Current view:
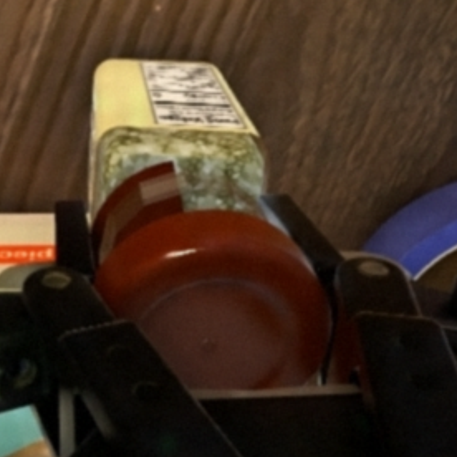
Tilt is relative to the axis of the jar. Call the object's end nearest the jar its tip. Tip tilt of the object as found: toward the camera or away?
As found, the tip is tilted 3° toward the camera.
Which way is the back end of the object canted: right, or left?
It's canted right.
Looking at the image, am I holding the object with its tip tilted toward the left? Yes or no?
Yes
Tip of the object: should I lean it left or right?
Right.
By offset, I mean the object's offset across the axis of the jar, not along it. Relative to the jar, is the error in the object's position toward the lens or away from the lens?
Toward the lens
